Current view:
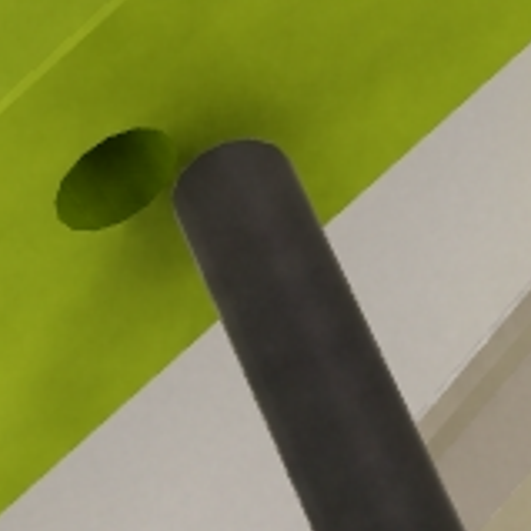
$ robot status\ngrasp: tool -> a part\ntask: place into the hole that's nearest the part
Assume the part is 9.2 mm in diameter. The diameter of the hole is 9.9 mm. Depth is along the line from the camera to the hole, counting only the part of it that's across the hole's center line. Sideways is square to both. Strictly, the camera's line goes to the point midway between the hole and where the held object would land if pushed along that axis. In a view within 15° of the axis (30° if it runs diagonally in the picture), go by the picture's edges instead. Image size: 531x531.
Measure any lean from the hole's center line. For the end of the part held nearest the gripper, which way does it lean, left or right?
left
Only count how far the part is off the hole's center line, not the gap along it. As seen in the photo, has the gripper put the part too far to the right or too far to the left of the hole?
It has put it too far to the right.
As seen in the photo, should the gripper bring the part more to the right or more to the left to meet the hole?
It should bring it more to the left.
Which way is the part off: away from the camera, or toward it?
away
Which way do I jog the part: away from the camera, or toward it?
toward
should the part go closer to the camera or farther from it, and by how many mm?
closer to the camera, 4.1 mm
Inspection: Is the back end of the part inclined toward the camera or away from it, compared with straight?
The back end is inclined 6° toward the camera.
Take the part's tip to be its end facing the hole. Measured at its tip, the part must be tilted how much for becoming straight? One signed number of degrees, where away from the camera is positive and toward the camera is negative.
-6°
